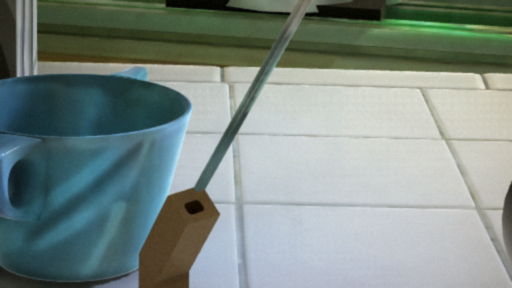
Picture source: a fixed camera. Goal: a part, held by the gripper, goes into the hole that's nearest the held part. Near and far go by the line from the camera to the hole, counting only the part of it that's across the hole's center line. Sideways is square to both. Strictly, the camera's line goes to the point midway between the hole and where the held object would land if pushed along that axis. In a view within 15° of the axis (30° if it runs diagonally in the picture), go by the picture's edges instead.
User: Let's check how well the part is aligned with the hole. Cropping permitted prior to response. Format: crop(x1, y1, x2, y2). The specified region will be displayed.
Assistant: crop(150, 130, 260, 240)
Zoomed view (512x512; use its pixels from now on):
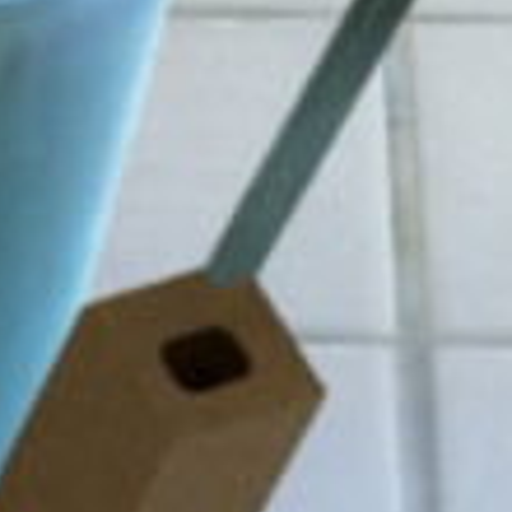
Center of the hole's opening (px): (206, 359)
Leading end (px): (231, 269)
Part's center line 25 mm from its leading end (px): (339, 77)
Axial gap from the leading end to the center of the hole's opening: 9.4 mm
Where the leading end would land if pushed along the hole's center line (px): (194, 339)
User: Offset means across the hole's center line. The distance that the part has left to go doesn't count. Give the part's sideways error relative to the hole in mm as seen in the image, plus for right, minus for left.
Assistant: -1.5 mm
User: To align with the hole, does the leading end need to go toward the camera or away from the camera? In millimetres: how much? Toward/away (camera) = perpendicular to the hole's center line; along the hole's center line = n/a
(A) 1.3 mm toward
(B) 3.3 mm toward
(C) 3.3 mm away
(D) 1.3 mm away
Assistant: A
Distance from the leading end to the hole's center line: 1.9 mm
